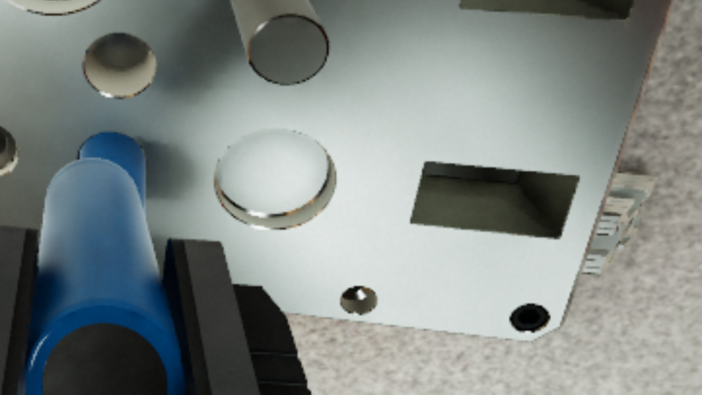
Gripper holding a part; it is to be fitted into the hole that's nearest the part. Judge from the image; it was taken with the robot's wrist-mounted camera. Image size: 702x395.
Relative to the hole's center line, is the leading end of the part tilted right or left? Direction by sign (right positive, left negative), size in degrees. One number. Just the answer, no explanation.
-3
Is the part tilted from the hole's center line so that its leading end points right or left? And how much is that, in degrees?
Left, 3°
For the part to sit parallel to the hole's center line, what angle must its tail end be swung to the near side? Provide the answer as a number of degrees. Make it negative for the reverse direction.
-19
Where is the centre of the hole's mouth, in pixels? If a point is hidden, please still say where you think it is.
(119, 65)
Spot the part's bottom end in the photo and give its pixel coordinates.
(92, 203)
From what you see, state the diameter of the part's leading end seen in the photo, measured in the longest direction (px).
95 px
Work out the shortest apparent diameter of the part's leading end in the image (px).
92 px
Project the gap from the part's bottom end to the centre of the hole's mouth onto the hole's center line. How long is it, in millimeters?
59.8 mm
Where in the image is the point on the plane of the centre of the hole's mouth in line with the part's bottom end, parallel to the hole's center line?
(106, 64)
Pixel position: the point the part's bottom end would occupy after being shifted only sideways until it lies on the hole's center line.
(109, 205)
